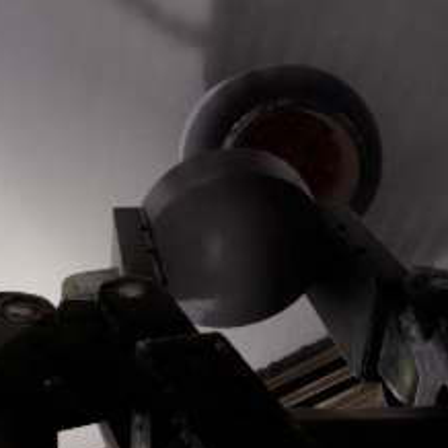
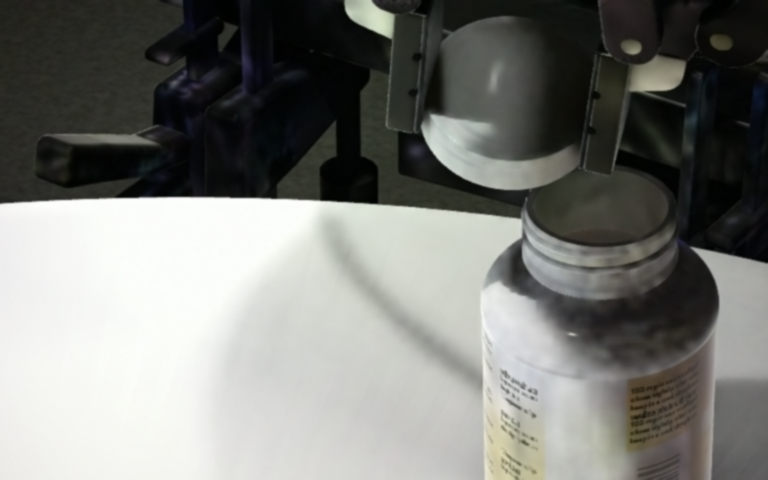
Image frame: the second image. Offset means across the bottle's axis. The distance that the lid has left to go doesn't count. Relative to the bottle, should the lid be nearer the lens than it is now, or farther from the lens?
Farther
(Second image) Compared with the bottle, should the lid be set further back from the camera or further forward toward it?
Further back
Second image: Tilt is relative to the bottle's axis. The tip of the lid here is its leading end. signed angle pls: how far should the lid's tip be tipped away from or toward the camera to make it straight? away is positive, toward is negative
-23°
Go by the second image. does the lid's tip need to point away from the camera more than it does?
no
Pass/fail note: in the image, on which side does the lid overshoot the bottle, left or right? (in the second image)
Left
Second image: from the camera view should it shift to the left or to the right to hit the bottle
to the right
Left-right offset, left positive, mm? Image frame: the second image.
20.9 mm
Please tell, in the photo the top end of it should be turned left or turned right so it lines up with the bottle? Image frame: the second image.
left
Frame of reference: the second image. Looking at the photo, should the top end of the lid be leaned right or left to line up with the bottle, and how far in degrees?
Left, 4°
